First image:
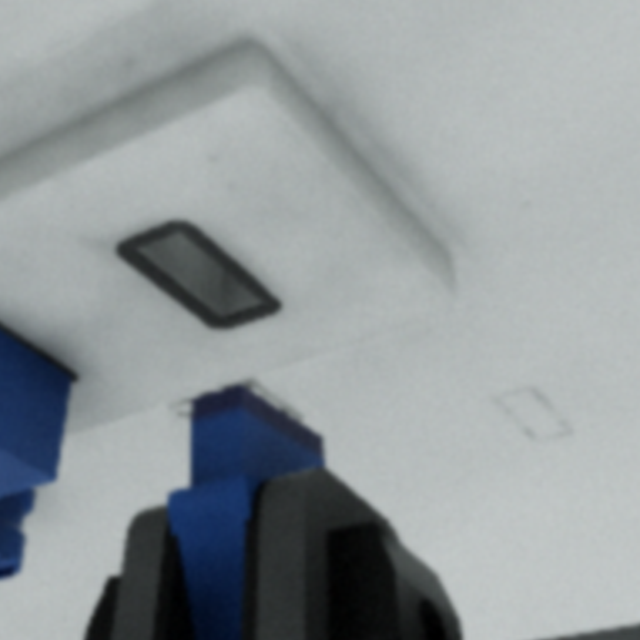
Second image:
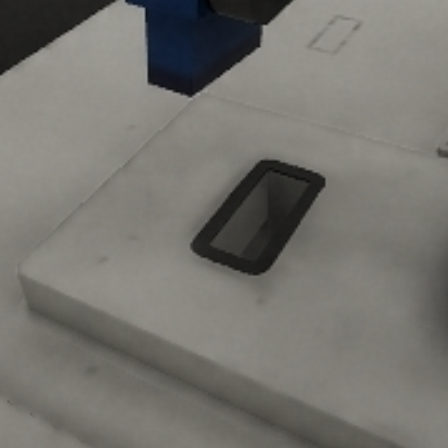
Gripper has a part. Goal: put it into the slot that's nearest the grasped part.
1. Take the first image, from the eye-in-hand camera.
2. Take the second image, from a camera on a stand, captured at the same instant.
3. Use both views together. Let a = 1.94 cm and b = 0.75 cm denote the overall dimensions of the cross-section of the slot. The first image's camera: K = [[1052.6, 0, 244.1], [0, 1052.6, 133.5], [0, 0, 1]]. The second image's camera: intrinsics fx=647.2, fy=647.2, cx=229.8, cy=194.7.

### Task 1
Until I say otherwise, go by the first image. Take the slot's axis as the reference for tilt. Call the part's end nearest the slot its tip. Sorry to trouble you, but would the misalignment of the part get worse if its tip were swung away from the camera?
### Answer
No

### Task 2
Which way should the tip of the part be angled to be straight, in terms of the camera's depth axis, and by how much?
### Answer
Away from the camera, 4.6°

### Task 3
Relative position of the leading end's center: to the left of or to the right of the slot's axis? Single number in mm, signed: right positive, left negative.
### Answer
+8

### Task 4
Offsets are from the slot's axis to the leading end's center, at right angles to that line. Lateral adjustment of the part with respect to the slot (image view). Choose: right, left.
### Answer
Left

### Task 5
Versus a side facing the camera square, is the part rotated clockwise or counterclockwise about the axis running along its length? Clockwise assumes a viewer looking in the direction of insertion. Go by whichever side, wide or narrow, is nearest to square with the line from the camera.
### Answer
counterclockwise

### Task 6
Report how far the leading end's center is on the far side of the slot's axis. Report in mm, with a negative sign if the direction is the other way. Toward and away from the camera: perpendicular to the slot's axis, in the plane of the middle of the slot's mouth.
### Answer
-4

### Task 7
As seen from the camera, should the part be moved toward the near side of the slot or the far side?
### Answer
far
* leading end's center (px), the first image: [259, 418]
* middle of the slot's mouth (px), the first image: [201, 278]
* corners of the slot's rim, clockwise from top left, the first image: [132, 250], [180, 230], [266, 305], [220, 321]
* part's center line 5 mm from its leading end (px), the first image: [260, 462]
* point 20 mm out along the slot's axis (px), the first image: [193, 422]
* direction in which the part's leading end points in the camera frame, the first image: [-0.01, -0.79, 0.61]
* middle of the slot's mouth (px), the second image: [262, 211]
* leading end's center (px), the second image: [207, 63]
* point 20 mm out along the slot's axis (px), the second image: [263, 92]
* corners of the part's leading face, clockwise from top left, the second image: [147, 83], [221, 35], [261, 45], [192, 97]
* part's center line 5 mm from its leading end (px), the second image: [208, 26]
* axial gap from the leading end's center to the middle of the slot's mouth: 21 mm
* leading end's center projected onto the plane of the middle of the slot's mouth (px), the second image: [214, 189]
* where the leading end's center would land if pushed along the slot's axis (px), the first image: [261, 262]
